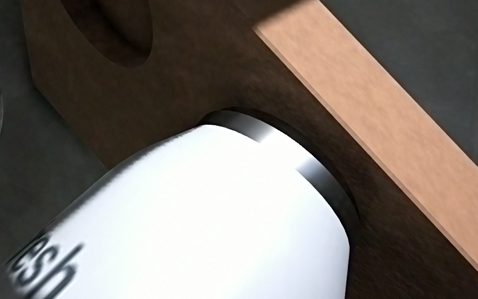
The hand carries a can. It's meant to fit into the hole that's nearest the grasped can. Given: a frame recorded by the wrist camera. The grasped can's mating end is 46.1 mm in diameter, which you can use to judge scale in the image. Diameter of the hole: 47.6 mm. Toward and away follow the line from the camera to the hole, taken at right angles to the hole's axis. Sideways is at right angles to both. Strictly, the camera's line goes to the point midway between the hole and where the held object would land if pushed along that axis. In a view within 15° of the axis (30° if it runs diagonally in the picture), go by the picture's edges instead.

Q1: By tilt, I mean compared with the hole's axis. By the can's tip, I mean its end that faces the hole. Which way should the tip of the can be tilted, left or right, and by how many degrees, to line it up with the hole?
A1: Right, 4 degrees
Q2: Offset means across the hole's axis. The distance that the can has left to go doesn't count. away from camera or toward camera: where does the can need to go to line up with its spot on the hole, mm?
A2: away from camera, 11.1 mm
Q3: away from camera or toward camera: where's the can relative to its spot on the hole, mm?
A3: toward camera, 11.1 mm
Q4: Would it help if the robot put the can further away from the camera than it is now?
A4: Yes
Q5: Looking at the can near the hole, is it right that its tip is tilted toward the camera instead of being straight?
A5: Yes
